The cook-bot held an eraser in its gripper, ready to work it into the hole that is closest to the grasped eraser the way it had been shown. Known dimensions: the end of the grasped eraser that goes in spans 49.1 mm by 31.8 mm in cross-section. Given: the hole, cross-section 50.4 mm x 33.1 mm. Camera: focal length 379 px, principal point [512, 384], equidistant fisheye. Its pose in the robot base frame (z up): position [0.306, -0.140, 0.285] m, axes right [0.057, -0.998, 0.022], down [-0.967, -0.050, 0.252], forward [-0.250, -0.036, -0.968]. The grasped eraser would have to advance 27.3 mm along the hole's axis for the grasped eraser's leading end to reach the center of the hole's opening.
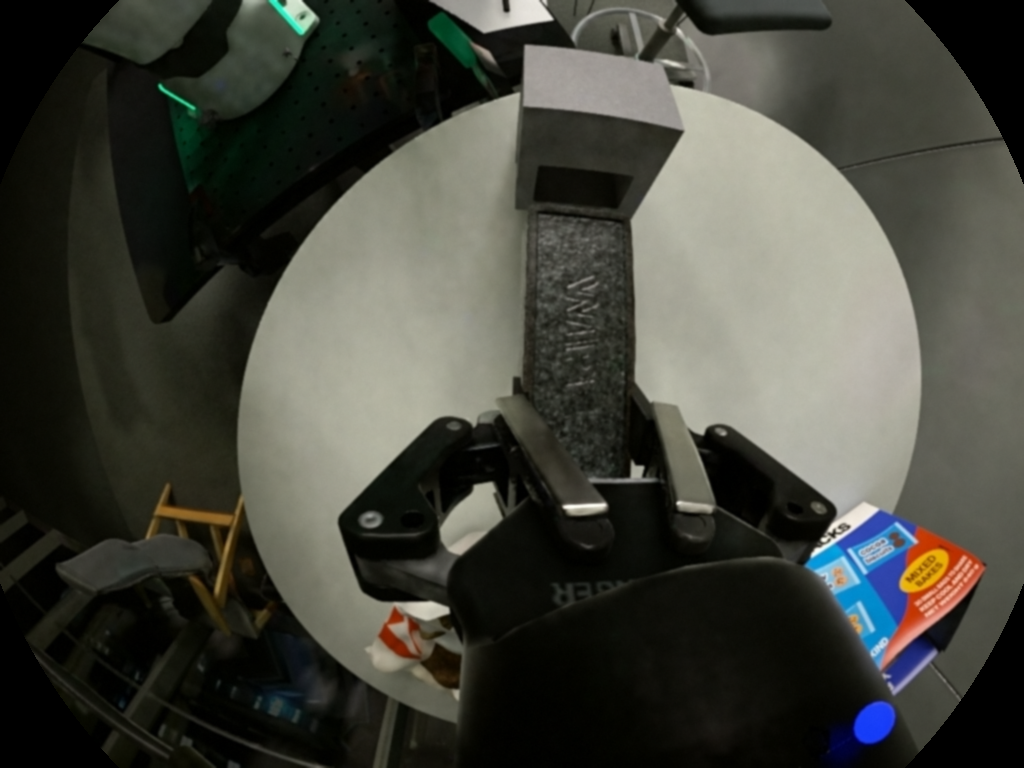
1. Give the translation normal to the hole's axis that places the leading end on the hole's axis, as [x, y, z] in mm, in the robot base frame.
[-2.6, -6.7, -6.7]
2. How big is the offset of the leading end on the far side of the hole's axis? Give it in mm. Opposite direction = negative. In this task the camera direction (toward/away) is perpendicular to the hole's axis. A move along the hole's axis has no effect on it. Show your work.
Leading end at [573, 221], hole at [581, 188]
Gap along the axis ≈ 27.3 mm
Pushed straight in, it lands at [571, 179]
Its miss has a component of 9.4 px towards the camera
Scale that way ≈ 1.11 px/mm
Offset = 9.4 / 1.11 = 8.5 mm
Answer: -8.5
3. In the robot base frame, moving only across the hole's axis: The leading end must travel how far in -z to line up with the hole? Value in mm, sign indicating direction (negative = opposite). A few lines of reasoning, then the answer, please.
Move right ≈ 4.9 mm, along [0.10, -0.97, 0.20]
Move away from the camera ≈ 8.5 mm, along [-0.36, -0.22, -0.90]
z: 4.9 × 0.2 + 8.5 × -0.9 = -6.7 mm
Answer: 6.7
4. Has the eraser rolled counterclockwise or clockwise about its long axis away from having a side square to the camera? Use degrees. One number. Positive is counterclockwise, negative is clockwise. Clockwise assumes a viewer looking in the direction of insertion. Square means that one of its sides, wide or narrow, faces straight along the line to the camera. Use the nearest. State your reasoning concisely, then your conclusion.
Across its leading end, its midline runs from [527, 217] to [617, 226]
Square to the camera, that would run from [527, 222] to [619, 222]
So it's rolled about 13° clockwise
Answer: -13
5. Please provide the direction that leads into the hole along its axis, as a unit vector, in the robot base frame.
[0.93, 0.02, -0.38]
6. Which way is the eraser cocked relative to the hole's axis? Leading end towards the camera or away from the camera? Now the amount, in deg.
Towards, 5°
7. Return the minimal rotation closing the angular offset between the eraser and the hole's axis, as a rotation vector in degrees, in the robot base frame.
[0, 5, 0]
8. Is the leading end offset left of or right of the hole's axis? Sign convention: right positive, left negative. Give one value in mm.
-4.9
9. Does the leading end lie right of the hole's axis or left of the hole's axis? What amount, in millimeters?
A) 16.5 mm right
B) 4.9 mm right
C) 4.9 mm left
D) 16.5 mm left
C
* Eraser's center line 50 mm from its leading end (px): [574, 319]
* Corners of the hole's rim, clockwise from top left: [538, 165], [635, 176], [617, 209], [532, 201]
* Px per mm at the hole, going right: 1.8
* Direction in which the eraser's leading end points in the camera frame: [0.03, -1.00, 0.04]
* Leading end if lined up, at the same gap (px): [584, 229]
